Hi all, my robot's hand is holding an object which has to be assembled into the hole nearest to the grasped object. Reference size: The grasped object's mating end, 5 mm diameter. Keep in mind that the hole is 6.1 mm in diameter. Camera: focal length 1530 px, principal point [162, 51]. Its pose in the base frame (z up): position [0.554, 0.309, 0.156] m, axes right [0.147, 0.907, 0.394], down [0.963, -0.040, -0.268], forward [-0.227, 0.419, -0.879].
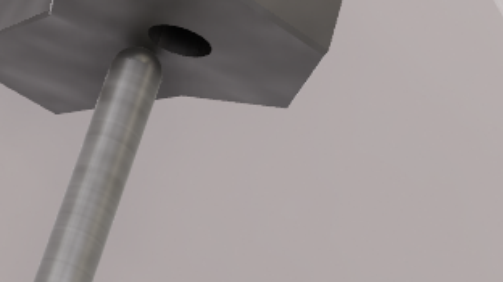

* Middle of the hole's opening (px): [179, 41]
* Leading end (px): [143, 50]
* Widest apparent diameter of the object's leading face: 49 px
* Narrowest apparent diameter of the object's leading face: 19 px
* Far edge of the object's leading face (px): [141, 59]
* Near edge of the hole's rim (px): [184, 28]
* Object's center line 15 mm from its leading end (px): [93, 194]
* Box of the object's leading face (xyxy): [120, 37, 167, 62]
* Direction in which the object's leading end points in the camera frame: [0.30, -0.87, 0.40]
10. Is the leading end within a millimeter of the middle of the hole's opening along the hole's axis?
Yes
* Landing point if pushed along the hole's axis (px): [144, 49]
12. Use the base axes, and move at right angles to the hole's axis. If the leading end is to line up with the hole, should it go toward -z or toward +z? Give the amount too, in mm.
+z, 4.9 mm
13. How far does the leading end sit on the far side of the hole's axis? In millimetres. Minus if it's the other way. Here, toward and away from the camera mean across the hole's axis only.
4.3
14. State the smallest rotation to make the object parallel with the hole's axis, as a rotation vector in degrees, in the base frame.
[0, 0, 1]
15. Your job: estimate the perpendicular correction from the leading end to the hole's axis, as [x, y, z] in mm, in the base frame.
[0.7, 1.4, 4.9]
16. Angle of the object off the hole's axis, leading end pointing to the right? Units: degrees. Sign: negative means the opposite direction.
1.0
